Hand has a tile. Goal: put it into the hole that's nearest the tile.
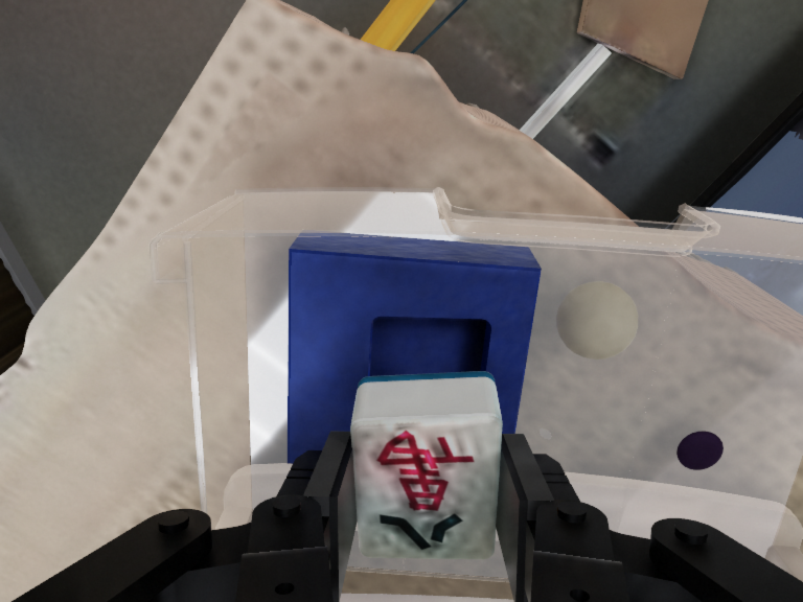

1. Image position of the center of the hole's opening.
[425, 385]
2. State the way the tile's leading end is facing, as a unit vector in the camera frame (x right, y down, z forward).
[0.03, -0.45, 0.89]
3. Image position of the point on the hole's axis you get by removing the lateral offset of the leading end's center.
[425, 433]
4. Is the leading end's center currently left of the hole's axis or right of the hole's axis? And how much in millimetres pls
Right, 0.1 mm
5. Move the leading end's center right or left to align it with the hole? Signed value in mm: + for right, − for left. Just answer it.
-0.1
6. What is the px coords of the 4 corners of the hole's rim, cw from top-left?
[371, 311], [492, 320], [474, 454], [363, 445]
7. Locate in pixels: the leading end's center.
[426, 441]
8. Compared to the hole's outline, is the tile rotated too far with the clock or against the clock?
against
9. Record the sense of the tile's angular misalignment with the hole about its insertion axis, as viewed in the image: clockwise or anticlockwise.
anticlockwise
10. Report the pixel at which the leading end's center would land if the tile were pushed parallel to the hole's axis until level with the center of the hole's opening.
[425, 391]
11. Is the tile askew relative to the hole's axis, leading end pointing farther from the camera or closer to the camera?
Closer
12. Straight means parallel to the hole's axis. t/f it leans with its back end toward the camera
false
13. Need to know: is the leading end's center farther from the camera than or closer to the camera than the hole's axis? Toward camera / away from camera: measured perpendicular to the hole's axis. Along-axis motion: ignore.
Farther
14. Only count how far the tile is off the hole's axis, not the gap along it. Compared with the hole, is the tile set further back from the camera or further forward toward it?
Further back
